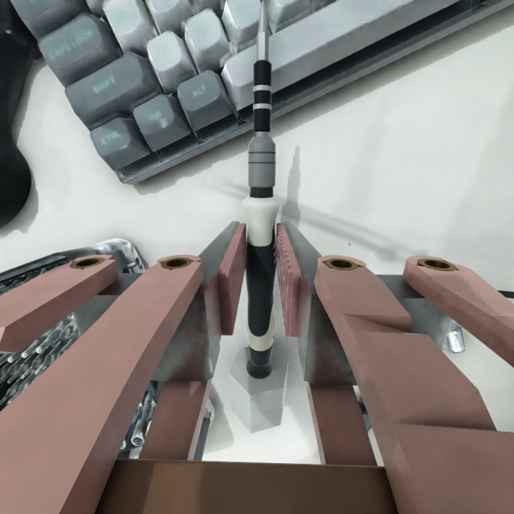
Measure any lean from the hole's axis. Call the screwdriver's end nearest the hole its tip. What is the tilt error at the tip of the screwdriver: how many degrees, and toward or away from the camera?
4° toward the camera
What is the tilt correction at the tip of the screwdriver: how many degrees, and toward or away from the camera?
4° away from the camera
